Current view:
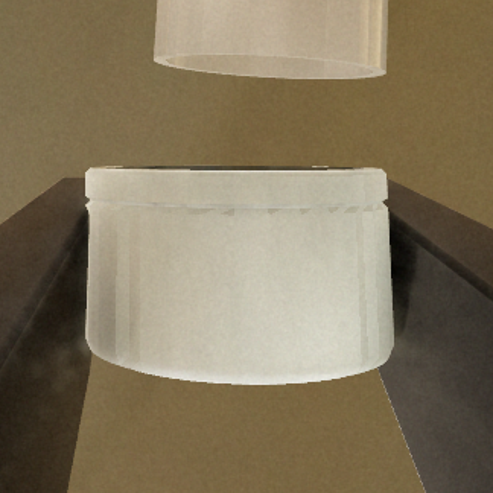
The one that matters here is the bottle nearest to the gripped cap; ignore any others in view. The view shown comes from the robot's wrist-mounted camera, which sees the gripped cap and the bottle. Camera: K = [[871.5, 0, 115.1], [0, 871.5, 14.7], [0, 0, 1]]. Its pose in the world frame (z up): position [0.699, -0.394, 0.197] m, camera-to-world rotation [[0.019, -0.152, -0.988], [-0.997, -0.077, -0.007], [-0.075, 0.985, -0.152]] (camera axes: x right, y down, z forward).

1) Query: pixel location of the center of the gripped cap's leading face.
[232, 167]
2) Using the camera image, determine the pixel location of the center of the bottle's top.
[267, 67]
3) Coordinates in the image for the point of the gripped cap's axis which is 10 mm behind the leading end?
[234, 261]
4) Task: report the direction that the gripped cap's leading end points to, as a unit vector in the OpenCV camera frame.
[0.00, -0.99, 0.15]
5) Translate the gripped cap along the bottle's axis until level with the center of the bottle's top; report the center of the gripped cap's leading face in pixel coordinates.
[237, 68]
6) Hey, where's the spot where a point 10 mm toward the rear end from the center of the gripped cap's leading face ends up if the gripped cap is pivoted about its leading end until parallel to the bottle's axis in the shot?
[227, 261]
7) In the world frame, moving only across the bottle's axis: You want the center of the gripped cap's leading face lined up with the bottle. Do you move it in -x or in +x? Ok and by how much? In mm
3 mm +x
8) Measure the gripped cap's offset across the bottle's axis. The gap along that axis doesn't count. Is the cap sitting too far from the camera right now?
Yes
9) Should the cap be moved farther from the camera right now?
No
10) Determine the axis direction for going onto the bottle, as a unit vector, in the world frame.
[0.00, 0.00, -1.00]
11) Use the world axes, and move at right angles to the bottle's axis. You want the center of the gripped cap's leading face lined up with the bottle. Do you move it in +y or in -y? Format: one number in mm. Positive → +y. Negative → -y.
-3
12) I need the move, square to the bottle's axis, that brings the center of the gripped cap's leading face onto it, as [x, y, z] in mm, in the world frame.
[2.9, -2.8, 0.0]
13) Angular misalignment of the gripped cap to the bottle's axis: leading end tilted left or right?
left
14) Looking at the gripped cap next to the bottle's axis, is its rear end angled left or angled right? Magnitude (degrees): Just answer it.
4° right
